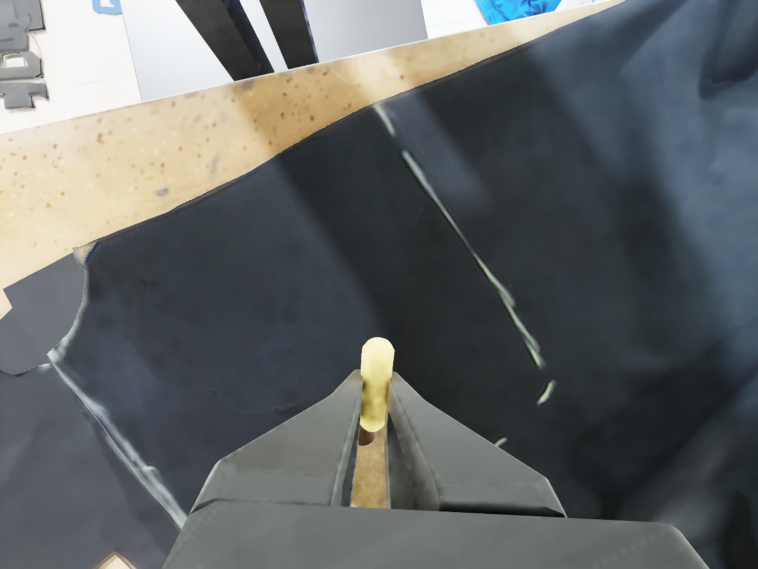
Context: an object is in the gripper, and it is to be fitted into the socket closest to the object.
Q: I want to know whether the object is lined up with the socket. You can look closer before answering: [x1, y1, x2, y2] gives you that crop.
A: [270, 330, 450, 510]
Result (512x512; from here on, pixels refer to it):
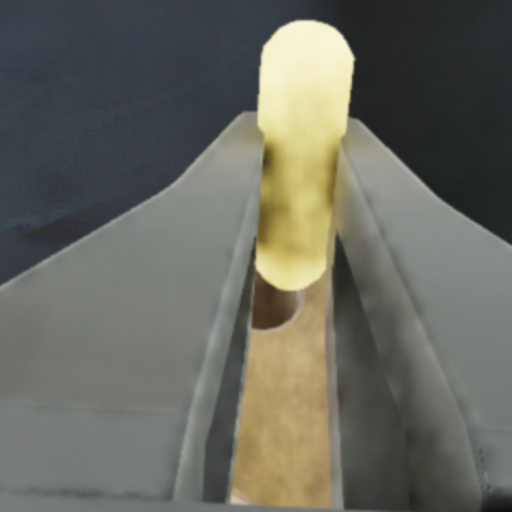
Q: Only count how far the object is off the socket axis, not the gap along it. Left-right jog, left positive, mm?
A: 4 mm
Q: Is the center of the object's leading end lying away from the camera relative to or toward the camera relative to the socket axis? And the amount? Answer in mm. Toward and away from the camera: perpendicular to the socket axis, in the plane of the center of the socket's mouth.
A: toward, 7 mm
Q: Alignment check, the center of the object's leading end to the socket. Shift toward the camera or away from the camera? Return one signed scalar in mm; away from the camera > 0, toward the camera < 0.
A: 7
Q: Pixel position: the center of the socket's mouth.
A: [261, 294]
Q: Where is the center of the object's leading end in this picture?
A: [289, 270]
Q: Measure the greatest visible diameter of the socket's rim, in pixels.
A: 79 px
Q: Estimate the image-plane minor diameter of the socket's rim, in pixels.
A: 68 px
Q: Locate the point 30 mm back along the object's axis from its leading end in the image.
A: [304, 99]
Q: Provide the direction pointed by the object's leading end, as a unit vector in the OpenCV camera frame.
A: [-0.07, 0.85, 0.52]
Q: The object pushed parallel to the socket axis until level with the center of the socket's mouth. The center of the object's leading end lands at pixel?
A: [284, 339]
